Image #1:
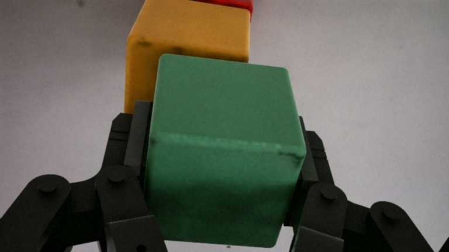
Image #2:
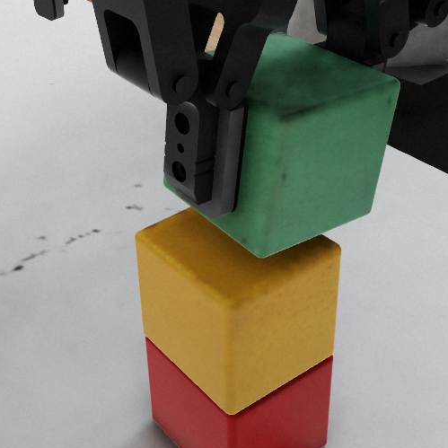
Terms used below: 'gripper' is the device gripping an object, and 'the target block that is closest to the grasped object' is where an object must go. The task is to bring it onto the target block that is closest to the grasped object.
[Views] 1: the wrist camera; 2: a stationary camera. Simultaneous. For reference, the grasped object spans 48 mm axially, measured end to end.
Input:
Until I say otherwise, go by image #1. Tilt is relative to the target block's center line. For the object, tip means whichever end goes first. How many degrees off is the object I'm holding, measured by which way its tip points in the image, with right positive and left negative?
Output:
-5°
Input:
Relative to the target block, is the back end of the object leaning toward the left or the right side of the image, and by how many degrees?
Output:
Toward the right side, 5 degrees
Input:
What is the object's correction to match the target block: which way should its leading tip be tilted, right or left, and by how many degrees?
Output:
Right, 5 degrees
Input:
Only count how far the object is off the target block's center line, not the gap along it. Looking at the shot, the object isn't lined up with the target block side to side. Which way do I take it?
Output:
Left
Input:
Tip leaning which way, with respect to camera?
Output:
Toward the camera.
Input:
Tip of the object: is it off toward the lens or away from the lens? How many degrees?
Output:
Toward the lens, 3°
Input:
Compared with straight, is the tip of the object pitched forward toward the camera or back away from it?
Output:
The tip is pitched forward toward the camera.
